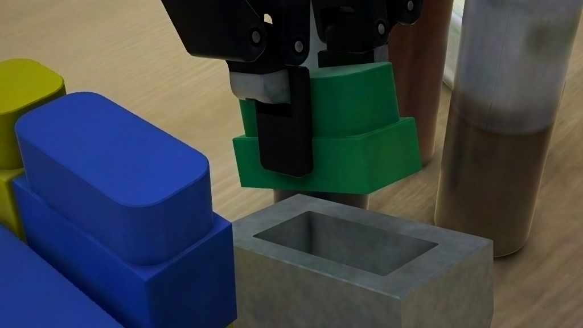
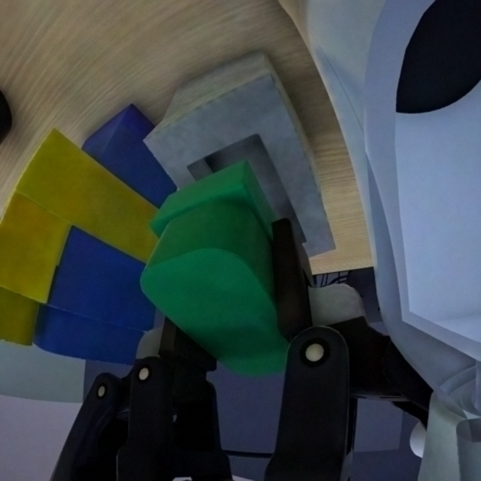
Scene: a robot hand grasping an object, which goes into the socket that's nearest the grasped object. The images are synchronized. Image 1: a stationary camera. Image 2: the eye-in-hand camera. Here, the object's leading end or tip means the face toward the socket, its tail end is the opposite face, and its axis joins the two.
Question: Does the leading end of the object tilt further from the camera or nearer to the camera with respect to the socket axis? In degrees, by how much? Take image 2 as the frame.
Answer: 7.3 deg further
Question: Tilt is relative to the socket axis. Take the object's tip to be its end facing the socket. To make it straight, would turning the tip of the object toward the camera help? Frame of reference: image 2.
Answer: Yes
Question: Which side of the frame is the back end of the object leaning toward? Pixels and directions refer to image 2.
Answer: Left
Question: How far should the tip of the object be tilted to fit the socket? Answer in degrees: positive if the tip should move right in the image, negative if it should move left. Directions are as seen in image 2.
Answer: -2.6°
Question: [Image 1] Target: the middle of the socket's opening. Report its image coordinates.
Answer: x=342, y=239
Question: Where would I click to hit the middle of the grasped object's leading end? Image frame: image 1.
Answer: x=328, y=178
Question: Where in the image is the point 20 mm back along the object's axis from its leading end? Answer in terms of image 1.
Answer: x=319, y=125
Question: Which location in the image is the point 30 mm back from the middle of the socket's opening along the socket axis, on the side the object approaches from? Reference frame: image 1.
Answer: x=337, y=164
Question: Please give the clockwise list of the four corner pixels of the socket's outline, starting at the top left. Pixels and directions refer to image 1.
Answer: x=251, y=236, x=308, y=210, x=439, y=243, x=384, y=276
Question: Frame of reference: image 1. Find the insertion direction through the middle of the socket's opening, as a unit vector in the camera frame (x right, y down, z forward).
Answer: [0.08, 0.95, 0.29]
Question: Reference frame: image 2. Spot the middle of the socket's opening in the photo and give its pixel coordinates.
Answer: x=254, y=207
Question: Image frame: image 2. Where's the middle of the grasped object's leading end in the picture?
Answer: x=245, y=247
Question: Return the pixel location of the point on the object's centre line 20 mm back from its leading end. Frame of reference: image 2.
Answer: x=242, y=285
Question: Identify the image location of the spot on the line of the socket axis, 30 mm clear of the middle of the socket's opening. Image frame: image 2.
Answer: x=256, y=256
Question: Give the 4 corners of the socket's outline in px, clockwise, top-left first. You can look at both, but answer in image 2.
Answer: x=185, y=166, x=257, y=132, x=307, y=241, x=251, y=259
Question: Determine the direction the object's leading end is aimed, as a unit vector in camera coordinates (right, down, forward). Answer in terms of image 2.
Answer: [0.07, -0.60, 0.80]
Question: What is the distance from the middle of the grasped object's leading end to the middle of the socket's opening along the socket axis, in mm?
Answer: 25.2
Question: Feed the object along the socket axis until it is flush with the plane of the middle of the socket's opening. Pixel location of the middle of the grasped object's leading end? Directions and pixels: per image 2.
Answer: x=245, y=207
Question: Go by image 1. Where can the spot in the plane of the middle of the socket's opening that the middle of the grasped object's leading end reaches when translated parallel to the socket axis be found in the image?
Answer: x=332, y=242
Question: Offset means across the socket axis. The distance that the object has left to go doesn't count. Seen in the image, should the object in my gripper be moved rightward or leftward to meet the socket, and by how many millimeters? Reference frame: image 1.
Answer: Rightward, 3.7 mm
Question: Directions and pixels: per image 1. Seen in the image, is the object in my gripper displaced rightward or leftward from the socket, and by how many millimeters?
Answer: Leftward, 3.7 mm
